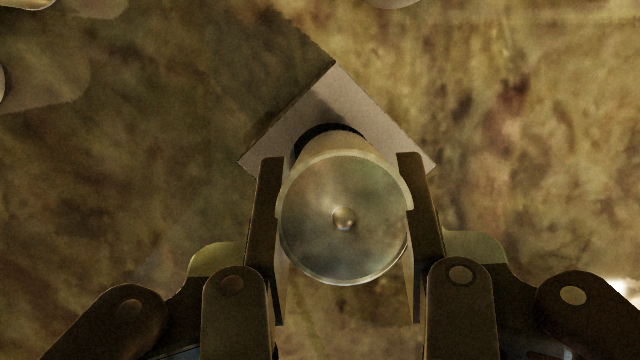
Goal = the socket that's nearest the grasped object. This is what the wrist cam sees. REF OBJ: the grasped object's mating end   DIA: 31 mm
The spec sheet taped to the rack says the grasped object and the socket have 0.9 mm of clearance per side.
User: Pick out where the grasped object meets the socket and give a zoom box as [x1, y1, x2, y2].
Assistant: [150, 70, 430, 350]
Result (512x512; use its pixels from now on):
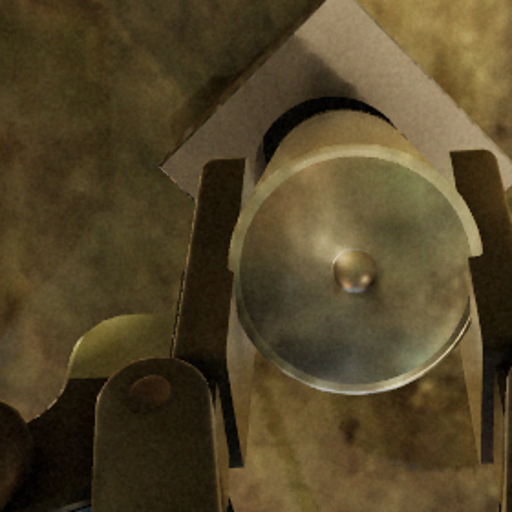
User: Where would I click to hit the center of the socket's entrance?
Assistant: (332, 175)
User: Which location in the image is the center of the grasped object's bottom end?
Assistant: (344, 187)
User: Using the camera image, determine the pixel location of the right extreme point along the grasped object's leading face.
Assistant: (423, 187)
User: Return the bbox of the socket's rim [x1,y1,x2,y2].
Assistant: [253, 96, 411, 250]
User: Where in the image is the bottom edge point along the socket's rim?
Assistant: (332, 251)
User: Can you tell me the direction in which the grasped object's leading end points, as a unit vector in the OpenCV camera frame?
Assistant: [0.02, -0.14, 0.99]
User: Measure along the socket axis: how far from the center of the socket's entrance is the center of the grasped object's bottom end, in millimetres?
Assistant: Can't tell exactly when looking along the axis: roughly 7 to 29 mm. A look from the side would help.
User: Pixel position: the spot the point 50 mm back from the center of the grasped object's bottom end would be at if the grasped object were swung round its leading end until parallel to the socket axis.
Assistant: (353, 260)
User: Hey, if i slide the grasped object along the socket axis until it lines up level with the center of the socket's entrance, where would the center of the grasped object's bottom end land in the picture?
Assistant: (342, 175)
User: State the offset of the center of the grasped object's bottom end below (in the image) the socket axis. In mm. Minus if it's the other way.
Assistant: +0.2
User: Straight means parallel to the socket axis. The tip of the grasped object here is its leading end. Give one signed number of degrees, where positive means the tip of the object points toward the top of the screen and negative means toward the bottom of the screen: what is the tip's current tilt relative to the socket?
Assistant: -5
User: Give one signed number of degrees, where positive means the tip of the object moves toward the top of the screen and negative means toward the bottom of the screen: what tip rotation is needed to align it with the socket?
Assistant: 5
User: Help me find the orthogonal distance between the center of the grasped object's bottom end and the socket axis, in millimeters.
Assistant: 2.1 mm
